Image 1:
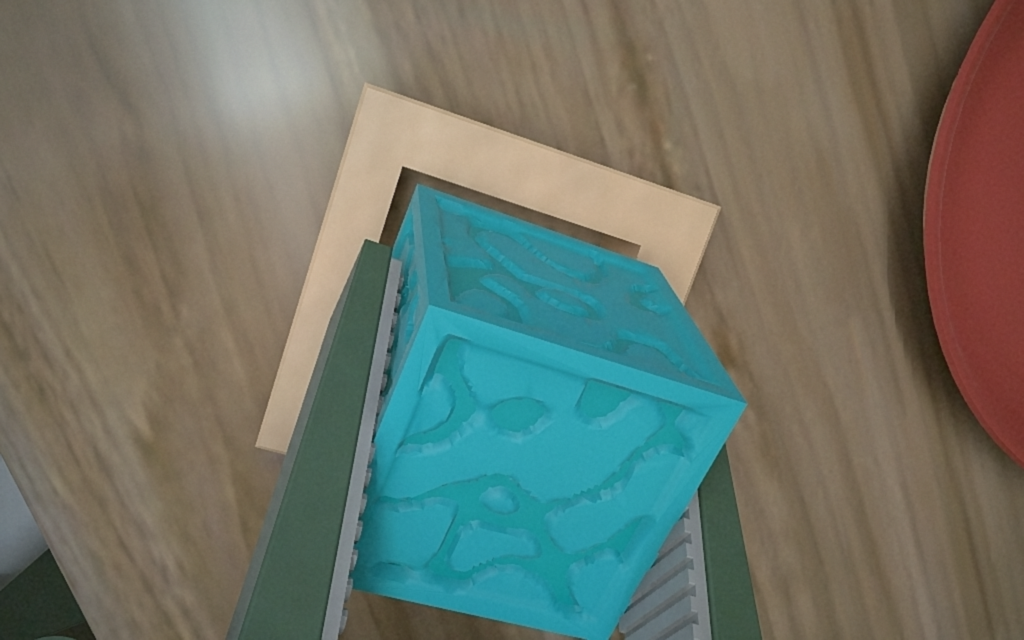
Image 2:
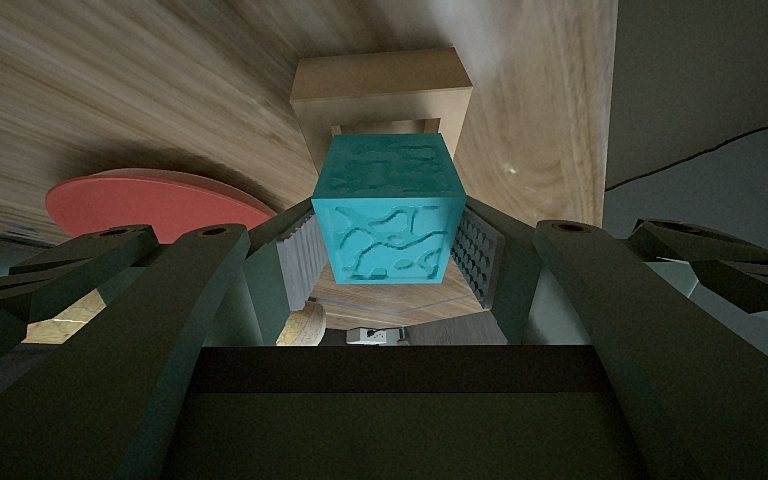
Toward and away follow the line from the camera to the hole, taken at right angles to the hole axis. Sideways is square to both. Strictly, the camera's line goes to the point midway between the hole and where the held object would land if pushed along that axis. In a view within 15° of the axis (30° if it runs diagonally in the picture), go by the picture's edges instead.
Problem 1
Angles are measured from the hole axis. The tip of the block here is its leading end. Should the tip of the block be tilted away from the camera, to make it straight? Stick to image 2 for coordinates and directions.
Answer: No
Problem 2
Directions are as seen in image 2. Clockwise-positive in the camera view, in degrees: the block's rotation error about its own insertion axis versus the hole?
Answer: 2°
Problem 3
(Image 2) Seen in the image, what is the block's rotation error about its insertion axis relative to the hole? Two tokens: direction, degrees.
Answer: clockwise 2
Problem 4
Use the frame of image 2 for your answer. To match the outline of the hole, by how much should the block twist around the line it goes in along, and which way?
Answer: Anticlockwise, 2°.
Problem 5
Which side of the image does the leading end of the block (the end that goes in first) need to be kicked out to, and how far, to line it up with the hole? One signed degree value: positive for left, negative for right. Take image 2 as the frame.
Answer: 3°
